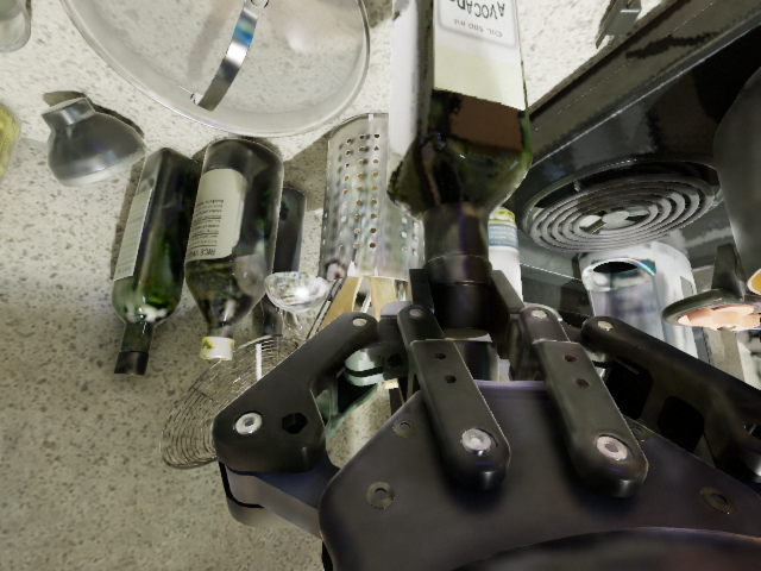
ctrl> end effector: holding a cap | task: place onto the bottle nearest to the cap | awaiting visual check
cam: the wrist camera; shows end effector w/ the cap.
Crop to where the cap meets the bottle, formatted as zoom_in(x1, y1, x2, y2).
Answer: zoom_in(390, 270, 520, 400)
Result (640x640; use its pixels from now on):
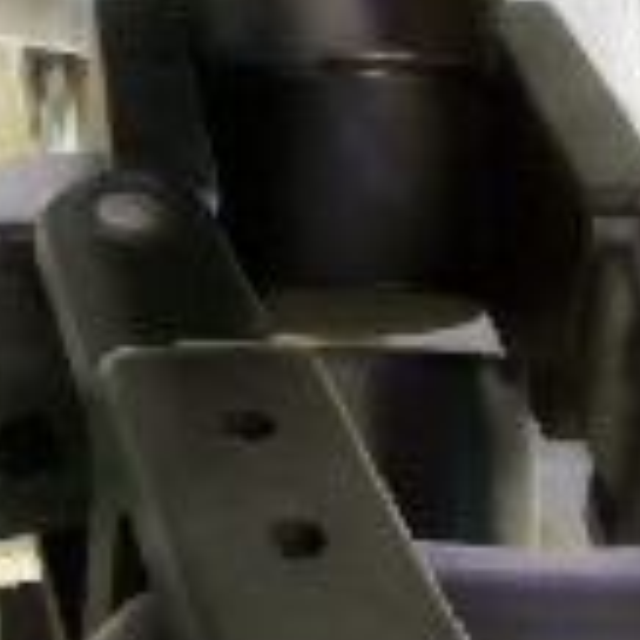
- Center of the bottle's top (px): [339, 315]
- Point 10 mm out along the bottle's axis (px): [343, 435]
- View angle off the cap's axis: 85.2°
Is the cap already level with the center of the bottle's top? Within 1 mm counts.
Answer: No
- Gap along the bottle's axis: 5 mm
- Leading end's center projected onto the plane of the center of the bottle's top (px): [336, 305]
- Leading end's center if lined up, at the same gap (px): [341, 370]
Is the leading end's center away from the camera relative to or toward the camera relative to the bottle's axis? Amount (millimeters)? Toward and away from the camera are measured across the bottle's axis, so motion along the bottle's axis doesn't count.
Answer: Hard to tell from this view: somewhere between 11 mm toward and 1 mm away. I'd look again from closer, or from another side.
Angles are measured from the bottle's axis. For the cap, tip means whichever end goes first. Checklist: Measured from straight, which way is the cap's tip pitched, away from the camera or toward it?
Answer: The tip is pitched 4.4° toward the camera.
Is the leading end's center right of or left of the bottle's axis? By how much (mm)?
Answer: 0 mm
